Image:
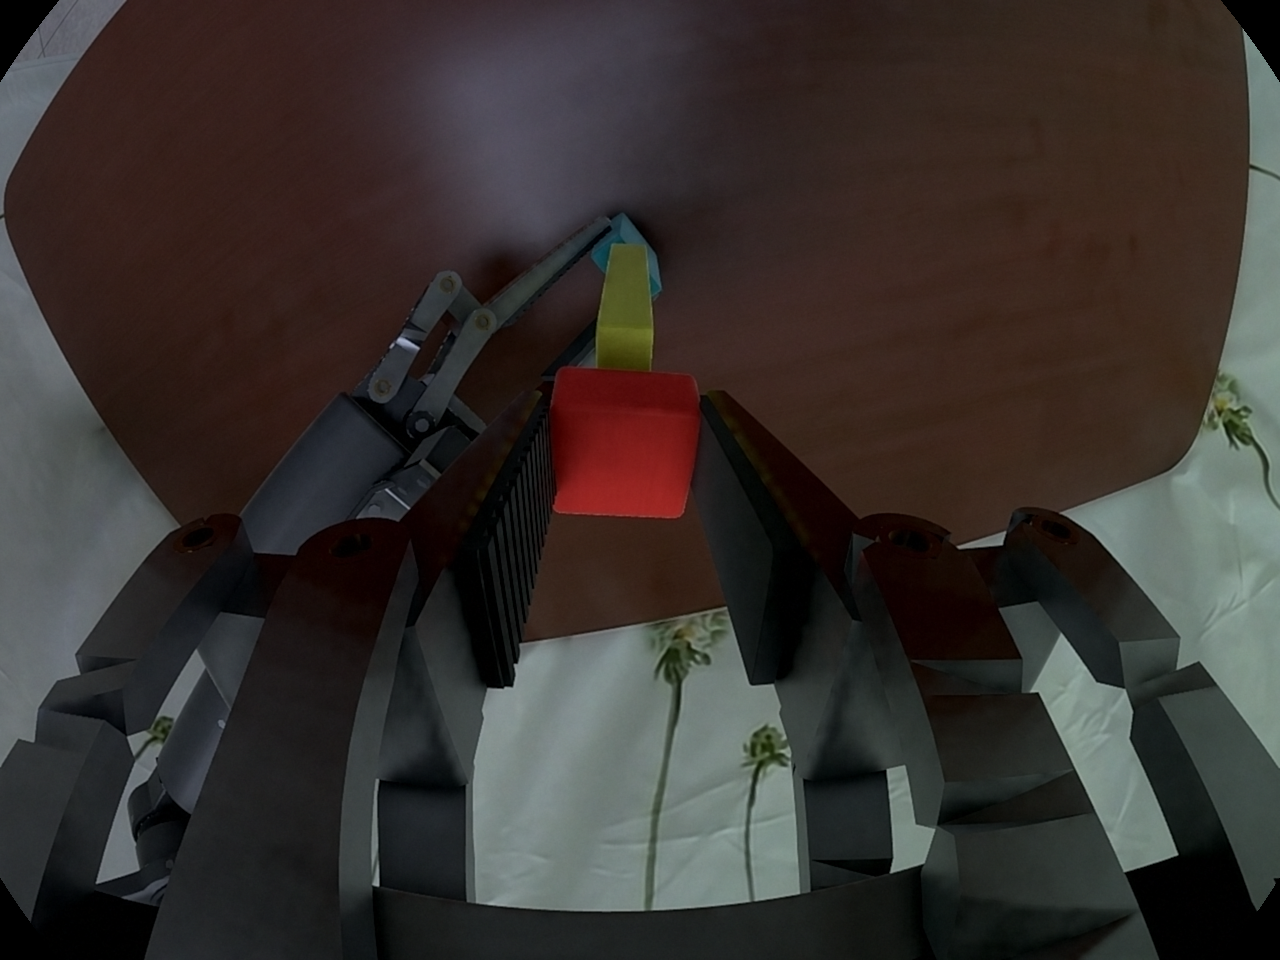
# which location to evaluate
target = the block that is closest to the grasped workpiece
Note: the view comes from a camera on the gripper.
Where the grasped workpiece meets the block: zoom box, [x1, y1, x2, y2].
[440, 270, 730, 560]
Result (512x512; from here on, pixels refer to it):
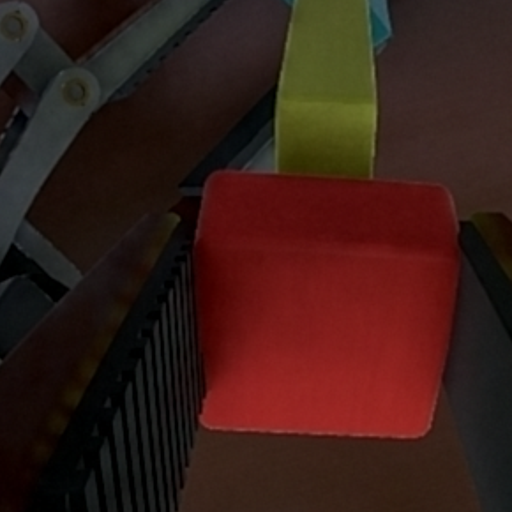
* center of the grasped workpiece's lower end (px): [321, 271]
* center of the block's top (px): [322, 196]
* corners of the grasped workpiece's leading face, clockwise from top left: [205, 165], [454, 181], [418, 362], [206, 351]
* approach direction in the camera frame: [-0.02, -0.62, 0.78]
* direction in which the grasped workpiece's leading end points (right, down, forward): [-0.03, -0.69, 0.73]
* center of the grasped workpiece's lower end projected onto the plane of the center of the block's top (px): [322, 223]
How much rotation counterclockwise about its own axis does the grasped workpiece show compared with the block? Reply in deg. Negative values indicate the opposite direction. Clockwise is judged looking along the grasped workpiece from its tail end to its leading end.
-2
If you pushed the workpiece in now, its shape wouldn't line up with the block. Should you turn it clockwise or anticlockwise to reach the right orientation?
Turn it anticlockwise.
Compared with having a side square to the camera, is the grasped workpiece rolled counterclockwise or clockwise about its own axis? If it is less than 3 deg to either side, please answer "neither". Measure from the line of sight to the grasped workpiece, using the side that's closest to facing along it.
clockwise
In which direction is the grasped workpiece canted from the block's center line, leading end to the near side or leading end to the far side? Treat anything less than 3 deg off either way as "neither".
near side
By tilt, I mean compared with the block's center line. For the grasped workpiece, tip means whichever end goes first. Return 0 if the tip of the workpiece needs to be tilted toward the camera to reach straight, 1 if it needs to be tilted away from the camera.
1
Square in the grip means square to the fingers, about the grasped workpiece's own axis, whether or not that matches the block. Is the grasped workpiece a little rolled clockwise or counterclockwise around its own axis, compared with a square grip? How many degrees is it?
clockwise, 4 deg
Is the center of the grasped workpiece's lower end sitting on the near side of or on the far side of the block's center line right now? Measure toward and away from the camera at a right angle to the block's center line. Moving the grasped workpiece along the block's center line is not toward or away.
far side
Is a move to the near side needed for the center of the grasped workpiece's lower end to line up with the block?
yes
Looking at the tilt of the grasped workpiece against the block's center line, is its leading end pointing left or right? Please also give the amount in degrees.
left, 1 deg
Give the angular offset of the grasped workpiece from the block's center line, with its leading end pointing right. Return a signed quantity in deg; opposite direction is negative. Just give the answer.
-1
